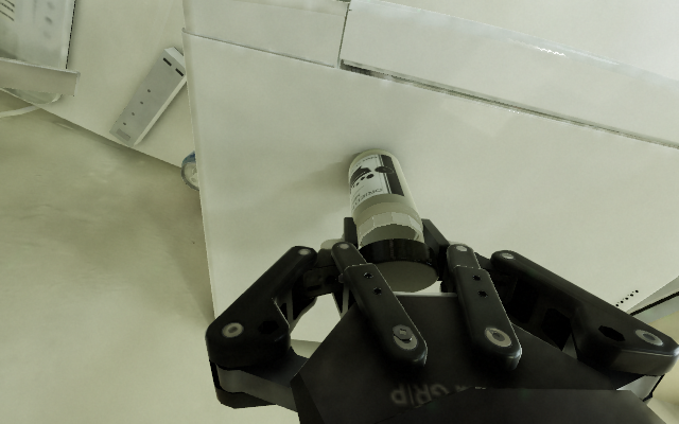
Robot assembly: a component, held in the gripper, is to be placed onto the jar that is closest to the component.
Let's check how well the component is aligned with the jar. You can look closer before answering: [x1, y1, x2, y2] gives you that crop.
[320, 190, 460, 330]
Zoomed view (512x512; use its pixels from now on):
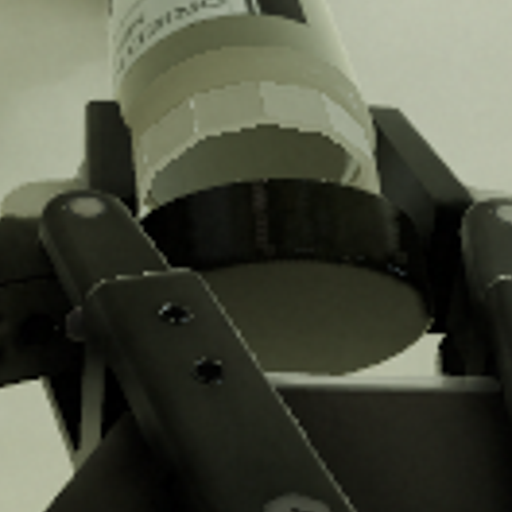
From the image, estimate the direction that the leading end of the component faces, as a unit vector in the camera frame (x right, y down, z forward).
[0.02, -0.79, 0.61]
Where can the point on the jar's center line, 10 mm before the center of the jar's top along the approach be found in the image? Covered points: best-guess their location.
(266, 263)
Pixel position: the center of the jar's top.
(255, 214)
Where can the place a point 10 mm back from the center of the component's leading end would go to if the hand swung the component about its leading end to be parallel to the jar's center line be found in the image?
(275, 309)
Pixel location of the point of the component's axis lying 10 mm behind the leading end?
(271, 319)
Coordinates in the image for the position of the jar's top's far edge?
(273, 294)
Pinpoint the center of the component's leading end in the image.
(264, 256)
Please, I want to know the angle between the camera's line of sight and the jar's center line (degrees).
45.9
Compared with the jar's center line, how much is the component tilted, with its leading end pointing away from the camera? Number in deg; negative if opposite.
-14.2
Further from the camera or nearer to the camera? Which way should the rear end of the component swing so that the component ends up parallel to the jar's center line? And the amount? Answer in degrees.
14.2° nearer
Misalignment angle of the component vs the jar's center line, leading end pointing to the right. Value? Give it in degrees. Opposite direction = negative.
4.9
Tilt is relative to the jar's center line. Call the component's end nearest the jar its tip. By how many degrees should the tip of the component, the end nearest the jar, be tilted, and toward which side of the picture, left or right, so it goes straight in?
4.9° to the left
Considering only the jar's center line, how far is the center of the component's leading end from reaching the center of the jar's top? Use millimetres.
6 mm
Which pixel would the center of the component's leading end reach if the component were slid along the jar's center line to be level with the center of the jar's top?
(258, 226)
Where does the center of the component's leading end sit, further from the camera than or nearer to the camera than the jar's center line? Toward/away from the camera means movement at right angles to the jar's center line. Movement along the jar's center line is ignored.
further
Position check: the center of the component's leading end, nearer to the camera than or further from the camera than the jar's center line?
further
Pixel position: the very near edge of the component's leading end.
(244, 179)
